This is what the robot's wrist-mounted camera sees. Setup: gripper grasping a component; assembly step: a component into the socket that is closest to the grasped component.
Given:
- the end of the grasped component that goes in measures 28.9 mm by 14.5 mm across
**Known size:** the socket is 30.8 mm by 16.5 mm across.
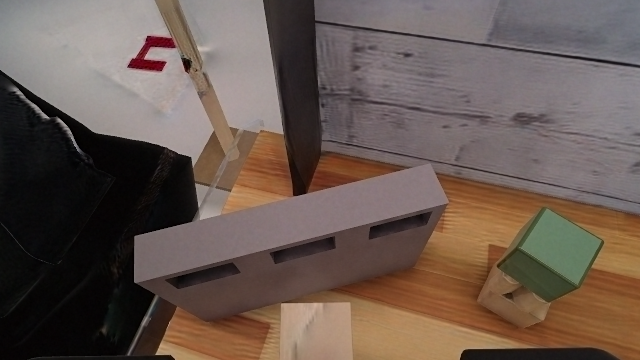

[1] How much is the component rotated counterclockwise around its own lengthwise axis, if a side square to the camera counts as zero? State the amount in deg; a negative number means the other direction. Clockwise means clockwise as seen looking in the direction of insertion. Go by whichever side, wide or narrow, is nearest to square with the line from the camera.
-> 1

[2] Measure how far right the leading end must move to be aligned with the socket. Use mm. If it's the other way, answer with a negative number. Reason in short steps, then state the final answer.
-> Leading end at (316, 304), socket at (304, 250)
Gap along the axis ≈ 26.5 mm
Pushed straight in, it lands at (302, 247)
Its miss has a component of 0.8 px left
Scale that way ≈ 2.14 px/mm
Offset = 0.8 / 2.14 = 0.4 mm
Answer: 0.4

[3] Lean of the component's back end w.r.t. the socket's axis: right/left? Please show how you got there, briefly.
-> Leading end at (316, 304)
10 mm back along its center line: (316, 329)
If it were straight, that would be at (321, 328)
The difference has a component of 5.6 px left
At about 2.41 px/mm, that's 5.6 / 2.41 = 2.3 mm
Its back end leans asin(2.3 / 10) = 13° that way, so its leading end points right
Answer: Left

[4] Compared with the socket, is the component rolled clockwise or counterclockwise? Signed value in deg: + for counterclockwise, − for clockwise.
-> -2

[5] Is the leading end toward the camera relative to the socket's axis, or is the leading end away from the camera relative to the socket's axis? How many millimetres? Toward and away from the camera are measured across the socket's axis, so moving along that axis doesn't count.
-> 3.8 mm toward

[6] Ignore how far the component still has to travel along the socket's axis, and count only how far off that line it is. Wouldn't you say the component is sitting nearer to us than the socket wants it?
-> Yes

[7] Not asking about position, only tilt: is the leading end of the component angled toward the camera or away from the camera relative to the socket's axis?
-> Toward

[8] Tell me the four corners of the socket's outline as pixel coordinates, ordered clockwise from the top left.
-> (269, 252), (335, 235), (335, 248), (275, 264)

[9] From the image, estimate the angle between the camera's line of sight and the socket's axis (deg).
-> 69

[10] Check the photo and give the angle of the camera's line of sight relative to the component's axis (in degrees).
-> 82

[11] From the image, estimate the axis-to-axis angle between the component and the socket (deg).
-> 14
